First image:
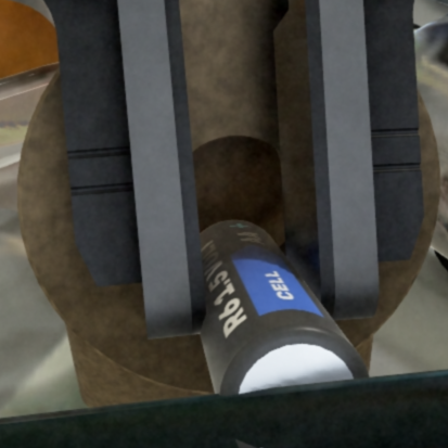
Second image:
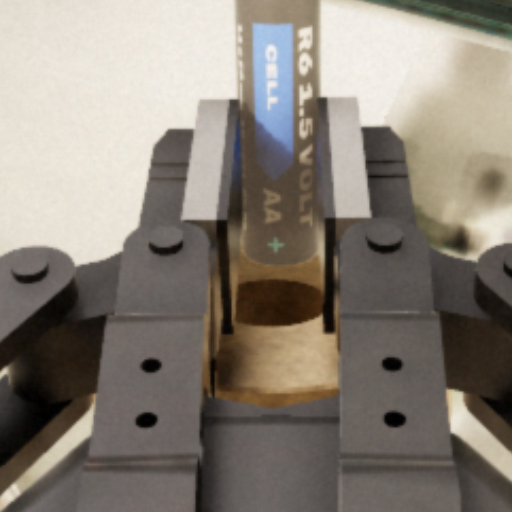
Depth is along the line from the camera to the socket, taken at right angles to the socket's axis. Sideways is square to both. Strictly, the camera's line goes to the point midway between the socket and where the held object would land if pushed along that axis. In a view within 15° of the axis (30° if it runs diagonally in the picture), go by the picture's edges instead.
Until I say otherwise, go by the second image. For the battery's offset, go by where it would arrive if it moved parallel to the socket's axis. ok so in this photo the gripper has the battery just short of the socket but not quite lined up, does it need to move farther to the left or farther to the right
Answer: farther to the left
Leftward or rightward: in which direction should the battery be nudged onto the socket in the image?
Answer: Leftward
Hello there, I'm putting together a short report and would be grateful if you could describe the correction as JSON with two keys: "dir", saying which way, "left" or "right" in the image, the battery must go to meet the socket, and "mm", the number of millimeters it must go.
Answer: {"dir": "left", "mm": 2}
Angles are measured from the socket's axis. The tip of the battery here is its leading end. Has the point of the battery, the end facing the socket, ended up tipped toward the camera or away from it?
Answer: Away from it
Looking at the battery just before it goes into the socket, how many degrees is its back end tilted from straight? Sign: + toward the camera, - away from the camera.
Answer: +4°
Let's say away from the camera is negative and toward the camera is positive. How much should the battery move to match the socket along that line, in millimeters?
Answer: +8 mm
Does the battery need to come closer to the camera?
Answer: Yes.
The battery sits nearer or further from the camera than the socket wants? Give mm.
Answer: Further, 8 mm.
